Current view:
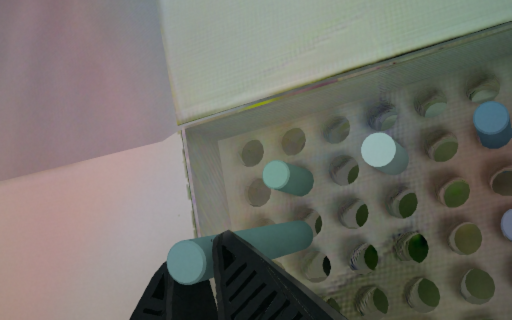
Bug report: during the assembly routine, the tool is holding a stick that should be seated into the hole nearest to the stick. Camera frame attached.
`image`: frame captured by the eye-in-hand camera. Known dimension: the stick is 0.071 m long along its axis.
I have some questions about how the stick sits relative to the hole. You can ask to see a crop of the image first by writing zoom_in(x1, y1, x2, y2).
zoom_in(250, 200, 350, 300)
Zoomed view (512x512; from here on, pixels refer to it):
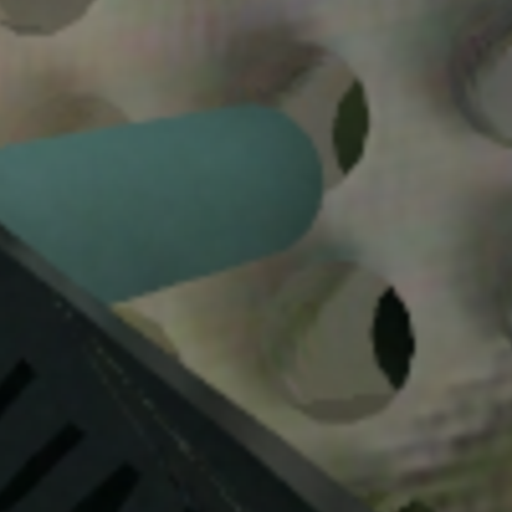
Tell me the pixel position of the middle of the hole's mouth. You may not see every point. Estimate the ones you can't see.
[294, 119]
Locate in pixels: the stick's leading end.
[249, 181]
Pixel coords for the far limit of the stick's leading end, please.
[176, 173]
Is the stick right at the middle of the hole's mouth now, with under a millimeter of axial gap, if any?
yes
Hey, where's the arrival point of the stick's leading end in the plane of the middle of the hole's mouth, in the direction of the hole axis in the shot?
[254, 181]
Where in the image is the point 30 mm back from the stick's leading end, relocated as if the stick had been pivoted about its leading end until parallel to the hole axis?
[31, 164]
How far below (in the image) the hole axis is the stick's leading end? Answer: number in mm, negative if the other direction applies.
4
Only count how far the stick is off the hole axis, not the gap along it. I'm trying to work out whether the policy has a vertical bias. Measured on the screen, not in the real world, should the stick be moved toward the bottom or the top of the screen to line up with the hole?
Top
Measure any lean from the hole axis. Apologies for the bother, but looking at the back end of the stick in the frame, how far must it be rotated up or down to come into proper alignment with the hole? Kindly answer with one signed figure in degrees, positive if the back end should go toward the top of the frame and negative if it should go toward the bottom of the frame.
+5°
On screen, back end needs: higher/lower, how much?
Higher, 5°
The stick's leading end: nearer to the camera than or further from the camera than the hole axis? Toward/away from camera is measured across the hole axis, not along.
further
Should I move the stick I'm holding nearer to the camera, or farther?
I should move it nearer.
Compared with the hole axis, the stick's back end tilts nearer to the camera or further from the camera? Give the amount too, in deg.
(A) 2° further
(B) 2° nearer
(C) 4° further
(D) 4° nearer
D
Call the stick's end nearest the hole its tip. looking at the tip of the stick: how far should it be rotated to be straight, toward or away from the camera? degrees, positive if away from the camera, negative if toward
-4°
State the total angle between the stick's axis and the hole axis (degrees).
6°
